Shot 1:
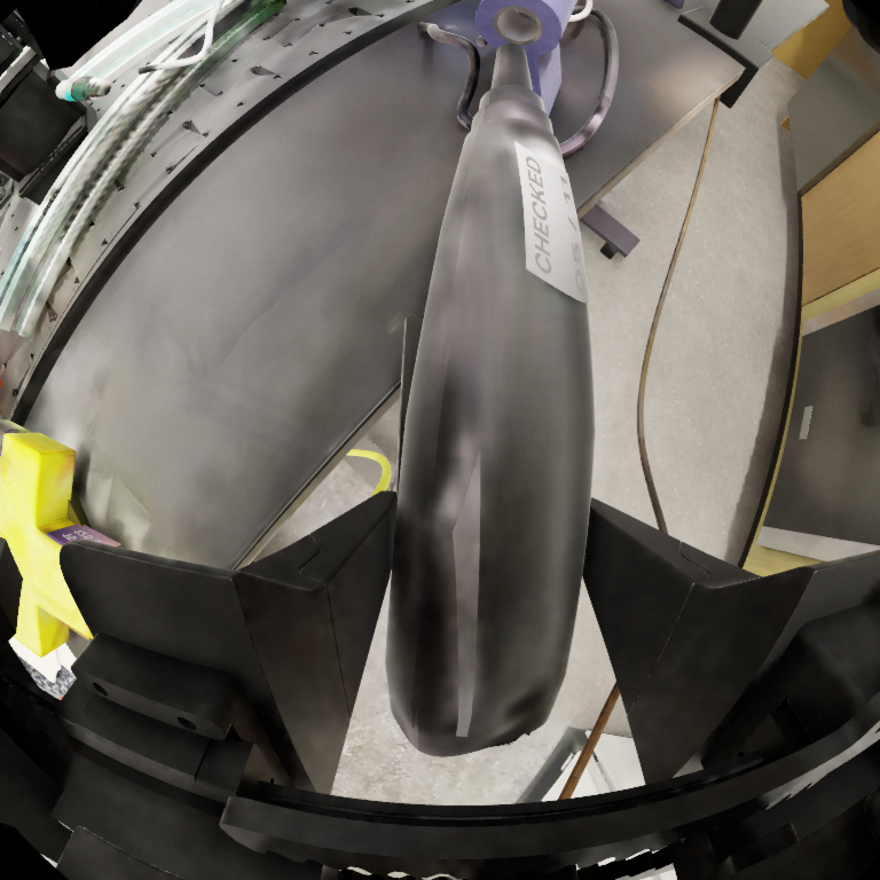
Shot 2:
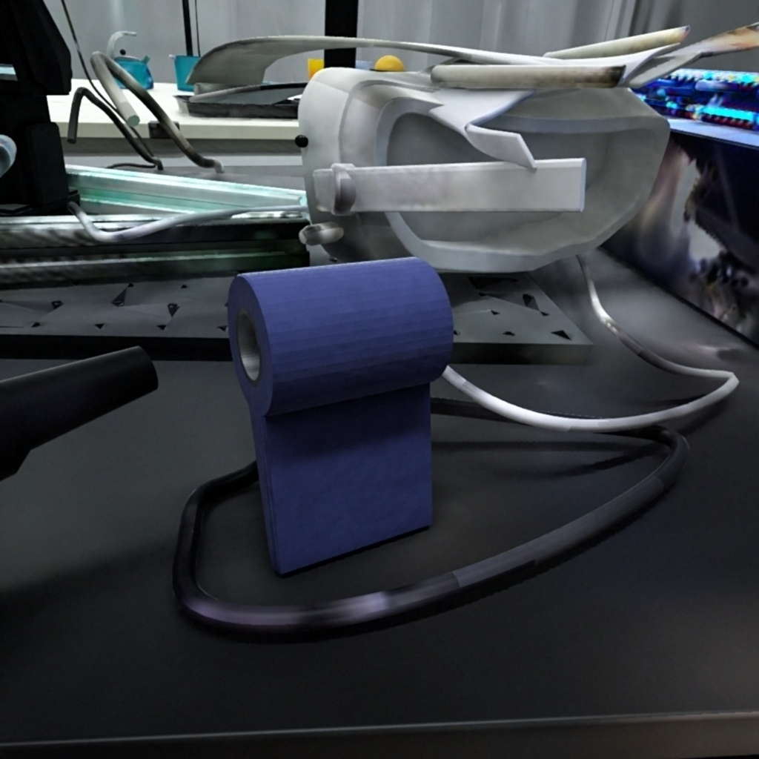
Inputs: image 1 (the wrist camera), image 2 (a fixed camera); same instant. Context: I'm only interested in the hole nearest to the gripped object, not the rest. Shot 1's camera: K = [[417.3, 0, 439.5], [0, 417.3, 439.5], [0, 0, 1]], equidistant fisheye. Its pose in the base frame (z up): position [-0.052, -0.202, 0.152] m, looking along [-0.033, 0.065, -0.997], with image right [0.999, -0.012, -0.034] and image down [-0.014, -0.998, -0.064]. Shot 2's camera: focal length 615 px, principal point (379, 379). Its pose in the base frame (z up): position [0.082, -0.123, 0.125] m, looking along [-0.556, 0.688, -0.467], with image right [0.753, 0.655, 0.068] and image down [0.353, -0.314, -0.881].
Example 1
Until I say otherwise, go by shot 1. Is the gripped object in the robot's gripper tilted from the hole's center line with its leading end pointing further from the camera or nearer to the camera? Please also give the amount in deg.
Nearer, 1°

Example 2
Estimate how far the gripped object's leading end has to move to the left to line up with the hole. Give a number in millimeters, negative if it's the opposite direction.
+3.0

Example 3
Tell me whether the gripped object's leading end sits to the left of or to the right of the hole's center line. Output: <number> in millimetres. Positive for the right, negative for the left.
+3.0

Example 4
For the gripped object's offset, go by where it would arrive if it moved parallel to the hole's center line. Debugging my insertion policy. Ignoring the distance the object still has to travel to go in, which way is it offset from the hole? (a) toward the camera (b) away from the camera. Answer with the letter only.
a

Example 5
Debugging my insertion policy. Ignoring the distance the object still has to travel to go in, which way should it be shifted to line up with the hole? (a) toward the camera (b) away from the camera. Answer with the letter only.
b

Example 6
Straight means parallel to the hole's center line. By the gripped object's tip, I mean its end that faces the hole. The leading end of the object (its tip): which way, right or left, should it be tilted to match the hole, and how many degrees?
Right, 16°

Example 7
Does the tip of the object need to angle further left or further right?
Further right
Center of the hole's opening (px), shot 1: (517, 25)
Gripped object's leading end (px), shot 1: (511, 53)
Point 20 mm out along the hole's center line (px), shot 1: (504, 47)
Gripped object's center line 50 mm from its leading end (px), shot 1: (511, 154)
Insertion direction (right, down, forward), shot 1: [0.33, -0.94, 0.05]
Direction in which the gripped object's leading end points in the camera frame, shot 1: [0.07, -1.00, -0.04]
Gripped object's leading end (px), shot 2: (146, 368)
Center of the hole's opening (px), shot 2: (248, 346)
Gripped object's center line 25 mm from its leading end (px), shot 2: (21, 415)
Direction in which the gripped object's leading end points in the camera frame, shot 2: [0.72, -0.37, 0.59]
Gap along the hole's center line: 23.2 mm
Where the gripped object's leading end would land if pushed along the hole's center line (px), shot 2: (252, 351)
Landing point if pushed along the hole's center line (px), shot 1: (526, 27)

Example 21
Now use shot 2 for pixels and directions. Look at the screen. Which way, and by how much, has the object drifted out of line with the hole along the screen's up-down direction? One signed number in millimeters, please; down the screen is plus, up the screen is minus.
+1.2 mm
